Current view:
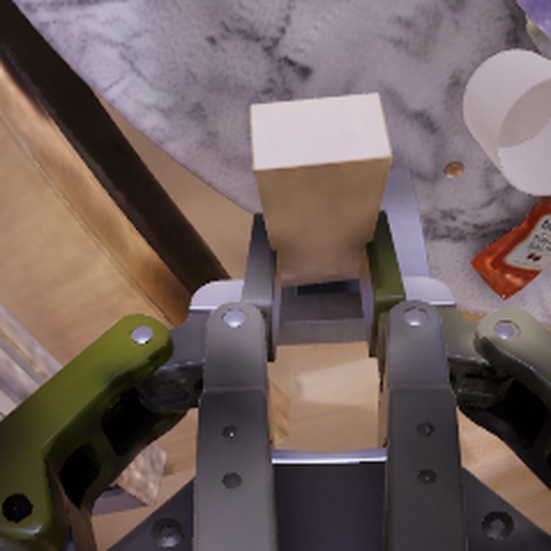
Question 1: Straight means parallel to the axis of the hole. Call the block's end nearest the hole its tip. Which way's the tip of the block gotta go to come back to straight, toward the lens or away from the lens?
Toward

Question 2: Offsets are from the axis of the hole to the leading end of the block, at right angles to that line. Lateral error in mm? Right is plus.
-5.3 mm

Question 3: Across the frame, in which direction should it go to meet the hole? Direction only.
right

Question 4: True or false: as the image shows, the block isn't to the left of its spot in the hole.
False

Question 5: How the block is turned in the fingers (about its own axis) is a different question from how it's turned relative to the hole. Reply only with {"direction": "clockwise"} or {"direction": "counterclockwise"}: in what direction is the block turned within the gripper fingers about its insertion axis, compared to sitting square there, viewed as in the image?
{"direction": "counterclockwise"}

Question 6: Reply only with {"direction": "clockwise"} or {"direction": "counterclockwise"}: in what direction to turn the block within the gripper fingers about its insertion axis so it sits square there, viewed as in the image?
{"direction": "clockwise"}

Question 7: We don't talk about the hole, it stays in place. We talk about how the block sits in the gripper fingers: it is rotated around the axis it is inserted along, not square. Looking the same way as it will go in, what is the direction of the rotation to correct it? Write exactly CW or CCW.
CW

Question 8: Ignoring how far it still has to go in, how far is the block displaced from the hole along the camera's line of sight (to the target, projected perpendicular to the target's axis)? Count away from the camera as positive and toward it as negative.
+1.9 mm

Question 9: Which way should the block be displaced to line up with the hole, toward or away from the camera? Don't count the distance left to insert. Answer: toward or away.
toward

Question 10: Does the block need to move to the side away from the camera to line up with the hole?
No

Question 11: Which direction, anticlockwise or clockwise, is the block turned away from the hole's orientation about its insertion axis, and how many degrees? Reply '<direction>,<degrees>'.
anticlockwise,3.9

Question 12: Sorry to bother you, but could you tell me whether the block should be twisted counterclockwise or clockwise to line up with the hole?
Clockwise
